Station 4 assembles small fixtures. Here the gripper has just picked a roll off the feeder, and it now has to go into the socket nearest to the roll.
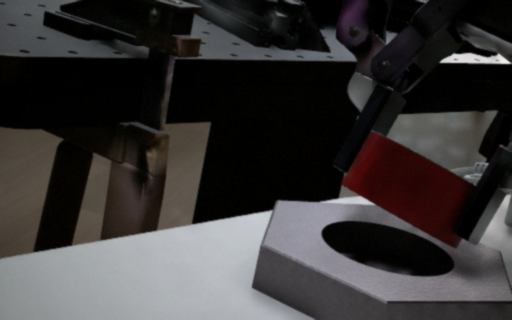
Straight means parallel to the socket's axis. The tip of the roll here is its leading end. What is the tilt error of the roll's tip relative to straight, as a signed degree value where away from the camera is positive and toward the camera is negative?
-16.8°

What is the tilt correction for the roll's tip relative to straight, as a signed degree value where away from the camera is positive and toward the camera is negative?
+16.8°

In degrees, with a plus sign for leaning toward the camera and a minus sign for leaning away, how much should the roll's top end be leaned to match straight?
+16.8°

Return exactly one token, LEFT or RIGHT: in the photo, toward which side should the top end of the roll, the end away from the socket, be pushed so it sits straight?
LEFT

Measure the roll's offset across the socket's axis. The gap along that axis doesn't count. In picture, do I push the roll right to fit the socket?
No
